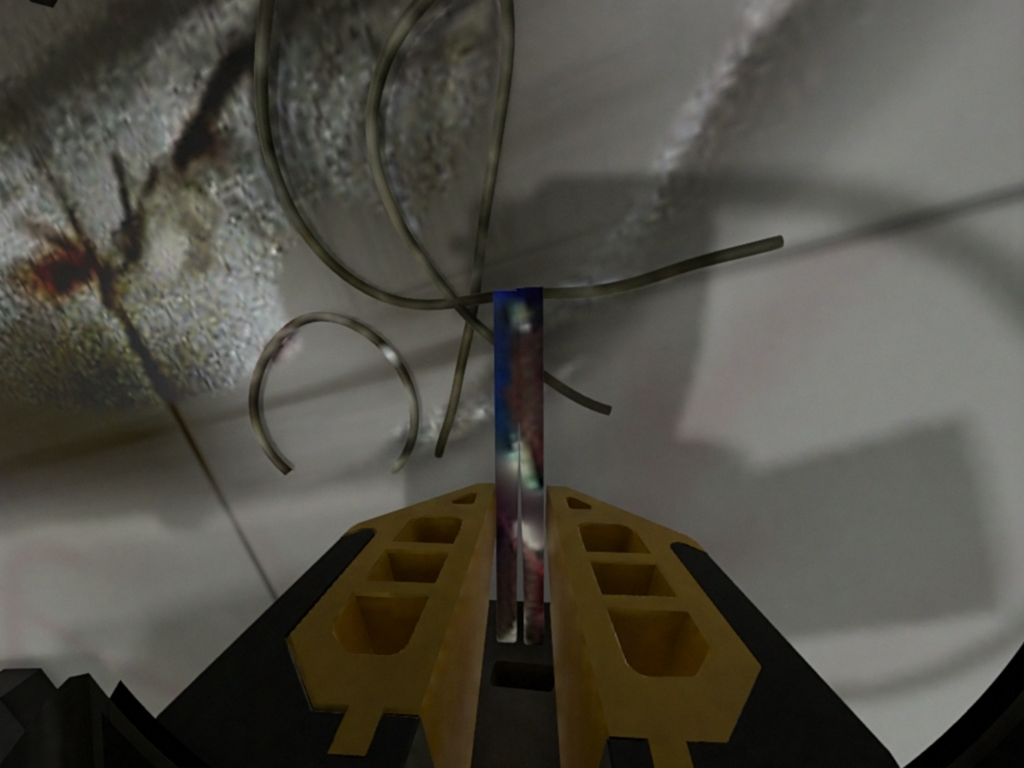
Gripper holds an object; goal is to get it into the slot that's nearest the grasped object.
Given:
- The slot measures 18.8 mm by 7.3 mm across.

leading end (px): [520, 639]
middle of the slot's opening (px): [522, 675]
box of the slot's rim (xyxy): [490, 660, 555, 691]
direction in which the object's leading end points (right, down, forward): [0.01, 0.95, 0.30]
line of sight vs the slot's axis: 36°
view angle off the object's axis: 37°
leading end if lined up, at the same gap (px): [520, 666]
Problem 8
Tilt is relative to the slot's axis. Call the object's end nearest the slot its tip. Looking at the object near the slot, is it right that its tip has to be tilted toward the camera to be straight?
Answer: Yes
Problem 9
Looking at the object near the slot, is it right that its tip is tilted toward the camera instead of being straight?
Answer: No
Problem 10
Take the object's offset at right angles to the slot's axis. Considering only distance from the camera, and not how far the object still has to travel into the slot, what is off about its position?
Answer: It is too far from the camera
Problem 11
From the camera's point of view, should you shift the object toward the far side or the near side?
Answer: The near side
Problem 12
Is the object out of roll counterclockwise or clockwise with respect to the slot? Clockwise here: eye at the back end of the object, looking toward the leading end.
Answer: counterclockwise
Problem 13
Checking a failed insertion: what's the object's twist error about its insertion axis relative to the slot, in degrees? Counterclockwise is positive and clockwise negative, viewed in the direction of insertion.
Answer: 9°
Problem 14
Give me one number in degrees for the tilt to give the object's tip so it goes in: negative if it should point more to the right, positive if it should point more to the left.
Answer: -8°
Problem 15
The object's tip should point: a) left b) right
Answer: b
